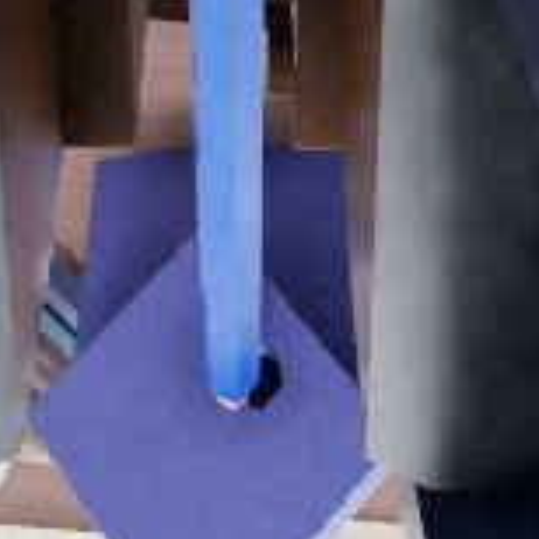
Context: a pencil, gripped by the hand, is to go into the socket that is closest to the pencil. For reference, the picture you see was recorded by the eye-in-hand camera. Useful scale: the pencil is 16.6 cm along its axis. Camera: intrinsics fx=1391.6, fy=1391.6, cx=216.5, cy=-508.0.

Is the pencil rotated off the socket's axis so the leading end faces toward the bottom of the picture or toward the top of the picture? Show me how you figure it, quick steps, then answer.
Leading end at (232, 408)
50 mm back along its center line: (229, 231)
If it were straight, that would be at (167, 366)
The difference has a component of 136.1 px toward the top of the picture
At about 10.33 px/mm, that's 136.1 / 10.33 = 13.2 mm
Its back end leans asin(13.2 / 50) = 15° that way, so its leading end points toward the bottom of the picture
Answer: down
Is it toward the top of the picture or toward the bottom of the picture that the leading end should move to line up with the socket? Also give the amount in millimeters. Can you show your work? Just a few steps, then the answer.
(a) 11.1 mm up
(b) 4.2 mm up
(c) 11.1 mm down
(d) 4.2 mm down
Leading end at (232, 408), socket at (253, 373)
Gap along the axis ≈ 1.2 mm
Pushed straight in, it lands at (233, 409)
Its miss has a component of 36.1 px toward the bottom of the picture
Scale that way ≈ 8.65 px/mm
Offset = 36.1 / 8.65 = 4.2 mm
Answer: b
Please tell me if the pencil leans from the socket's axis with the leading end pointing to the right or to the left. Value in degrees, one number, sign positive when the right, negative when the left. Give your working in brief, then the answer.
Leading end at (232, 408)
50 mm back along its center line: (229, 231)
If it were straight, that would be at (167, 366)
The difference has a component of 58.3 px to the right
At about 8.91 px/mm, that's 58.3 / 8.91 = 6.5 mm
Its back end leans asin(6.5 / 50) = 7° that way, so its leading end points to the left
Answer: -7
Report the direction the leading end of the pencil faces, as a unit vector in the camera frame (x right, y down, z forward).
[0.01, 0.80, 0.60]
